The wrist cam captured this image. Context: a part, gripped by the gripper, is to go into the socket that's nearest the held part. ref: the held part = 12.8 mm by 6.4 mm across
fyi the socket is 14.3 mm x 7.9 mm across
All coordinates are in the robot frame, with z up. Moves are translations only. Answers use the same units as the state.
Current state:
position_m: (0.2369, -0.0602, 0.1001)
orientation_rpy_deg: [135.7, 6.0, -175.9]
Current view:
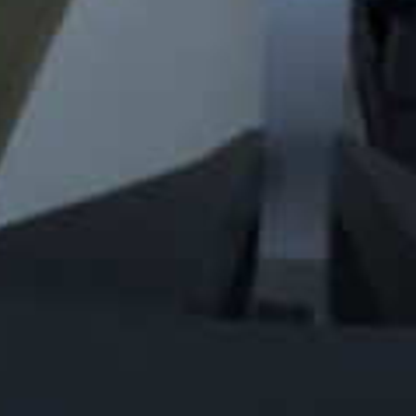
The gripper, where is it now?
(0.2369, -0.0602, 0.1001)
